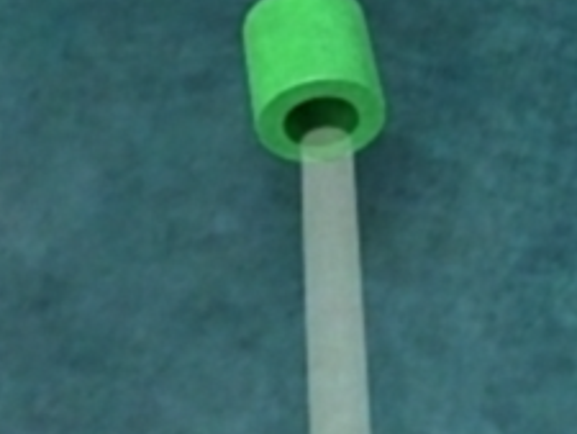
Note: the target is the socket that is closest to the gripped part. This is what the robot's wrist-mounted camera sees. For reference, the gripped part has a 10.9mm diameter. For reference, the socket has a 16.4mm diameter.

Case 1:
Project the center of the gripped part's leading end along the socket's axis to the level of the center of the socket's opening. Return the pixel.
(324, 134)

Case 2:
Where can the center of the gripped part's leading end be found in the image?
(326, 144)

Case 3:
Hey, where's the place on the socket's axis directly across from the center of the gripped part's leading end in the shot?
(323, 132)

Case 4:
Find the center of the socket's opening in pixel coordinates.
(321, 122)

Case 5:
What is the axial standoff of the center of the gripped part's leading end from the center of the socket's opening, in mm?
3.0 mm

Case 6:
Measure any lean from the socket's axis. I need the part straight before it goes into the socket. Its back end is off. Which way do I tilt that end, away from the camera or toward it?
Away from the camera.

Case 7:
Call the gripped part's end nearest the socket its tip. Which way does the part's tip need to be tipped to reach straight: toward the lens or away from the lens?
Toward the lens, by 4°.

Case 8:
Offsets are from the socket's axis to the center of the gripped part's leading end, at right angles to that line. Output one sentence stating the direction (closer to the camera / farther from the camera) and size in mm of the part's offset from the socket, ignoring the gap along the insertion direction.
The part is 4.3 mm farther from the camera.

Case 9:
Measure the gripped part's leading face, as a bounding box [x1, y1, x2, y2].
[301, 127, 352, 161]
